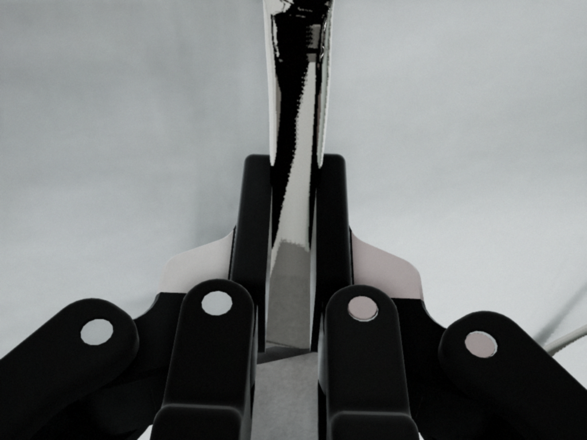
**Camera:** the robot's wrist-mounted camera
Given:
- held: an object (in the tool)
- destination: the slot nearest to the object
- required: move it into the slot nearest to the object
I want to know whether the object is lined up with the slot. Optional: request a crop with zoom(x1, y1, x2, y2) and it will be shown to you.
zoom(110, 170, 340, 400)
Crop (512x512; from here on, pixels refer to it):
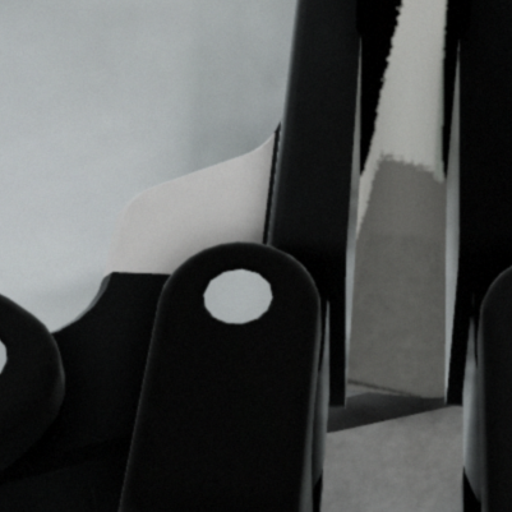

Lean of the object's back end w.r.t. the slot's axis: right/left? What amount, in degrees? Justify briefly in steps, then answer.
Leading end at (380, 388)
50 mm back along its center line: (387, 164)
If it were straight, that would be at (317, 146)
The difference has a component of 63.6 px right
At about 9.81 px/mm, that's 63.6 / 9.81 = 6.5 mm
Its back end leans asin(6.5 / 50) = 7° that way, so its leading end points left
=> 7 degrees right

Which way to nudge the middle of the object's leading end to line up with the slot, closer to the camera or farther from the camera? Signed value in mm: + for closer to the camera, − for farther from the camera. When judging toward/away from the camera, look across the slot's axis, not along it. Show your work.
Leading end at (380, 388), slot at (400, 401)
Gap along the axis ≈ 2.7 mm
Pushed straight in, it lands at (383, 398)
Its miss has a component of 7.0 px farther from the camera
Scale that way ≈ 6.83 px/mm
Offset = 7.0 / 6.83 = 1.0 mm
=> 1.0

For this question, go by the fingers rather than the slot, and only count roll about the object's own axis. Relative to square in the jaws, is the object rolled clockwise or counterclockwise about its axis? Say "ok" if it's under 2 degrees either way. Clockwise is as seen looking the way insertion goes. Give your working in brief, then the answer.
Across its leading end, its midline runs from (314, 380) to (447, 396)
Square in the fingers, that would run from (313, 385) to (448, 390)
So it's rolled about 5° clockwise
=> Clockwise

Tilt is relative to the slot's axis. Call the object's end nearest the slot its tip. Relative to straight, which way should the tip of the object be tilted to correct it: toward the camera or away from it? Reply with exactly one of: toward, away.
toward

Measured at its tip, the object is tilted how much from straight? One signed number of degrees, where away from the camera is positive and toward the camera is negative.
+5°

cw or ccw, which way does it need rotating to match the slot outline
ccw

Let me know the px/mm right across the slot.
7.8

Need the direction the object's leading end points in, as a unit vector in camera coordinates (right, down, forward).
[-0.03, 0.60, 0.80]

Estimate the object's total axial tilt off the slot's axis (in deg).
9

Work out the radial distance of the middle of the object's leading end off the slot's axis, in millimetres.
2.3
